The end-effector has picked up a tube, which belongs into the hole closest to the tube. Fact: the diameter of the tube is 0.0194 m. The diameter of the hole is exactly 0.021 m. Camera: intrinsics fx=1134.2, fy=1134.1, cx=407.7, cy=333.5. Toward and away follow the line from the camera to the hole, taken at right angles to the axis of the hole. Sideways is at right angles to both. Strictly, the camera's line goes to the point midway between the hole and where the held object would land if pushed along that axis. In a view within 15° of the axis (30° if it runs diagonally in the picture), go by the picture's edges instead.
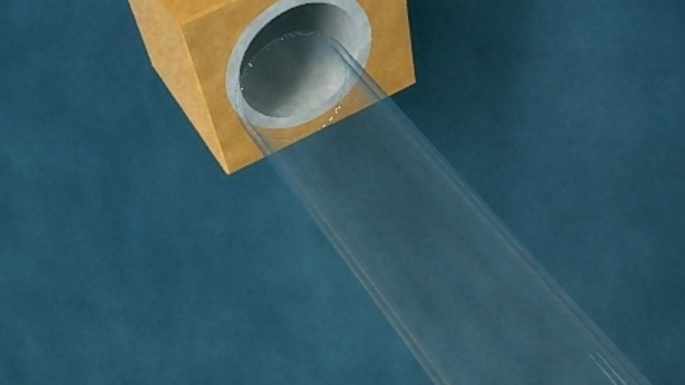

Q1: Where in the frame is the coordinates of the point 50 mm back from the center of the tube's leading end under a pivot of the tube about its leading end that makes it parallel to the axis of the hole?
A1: (469, 313)
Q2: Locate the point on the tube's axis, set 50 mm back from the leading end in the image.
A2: (461, 291)
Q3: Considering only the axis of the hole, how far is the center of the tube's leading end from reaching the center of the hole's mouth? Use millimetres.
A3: 5.5 mm
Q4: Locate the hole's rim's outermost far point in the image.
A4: (328, 98)
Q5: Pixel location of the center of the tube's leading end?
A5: (293, 87)
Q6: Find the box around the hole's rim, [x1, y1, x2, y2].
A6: [239, 2, 359, 117]
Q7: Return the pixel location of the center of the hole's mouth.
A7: (300, 62)
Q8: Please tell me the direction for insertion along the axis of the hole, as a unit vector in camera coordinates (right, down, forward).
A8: [-0.51, -0.69, 0.51]
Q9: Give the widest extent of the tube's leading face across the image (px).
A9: 128 px
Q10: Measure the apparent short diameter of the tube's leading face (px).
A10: 100 px
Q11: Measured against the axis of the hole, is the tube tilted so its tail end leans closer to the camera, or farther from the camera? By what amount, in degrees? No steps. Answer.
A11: closer, 6°
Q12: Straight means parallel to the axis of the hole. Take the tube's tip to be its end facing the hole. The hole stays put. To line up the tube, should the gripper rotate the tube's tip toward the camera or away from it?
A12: Rotate the tip 6° toward the camera.
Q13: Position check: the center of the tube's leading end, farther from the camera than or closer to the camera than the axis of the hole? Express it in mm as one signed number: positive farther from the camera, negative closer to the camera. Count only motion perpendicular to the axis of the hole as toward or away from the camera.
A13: -2.3
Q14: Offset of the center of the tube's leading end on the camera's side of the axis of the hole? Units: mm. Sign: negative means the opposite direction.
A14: 2.3
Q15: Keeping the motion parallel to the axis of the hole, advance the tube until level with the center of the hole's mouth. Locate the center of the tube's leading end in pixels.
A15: (277, 67)
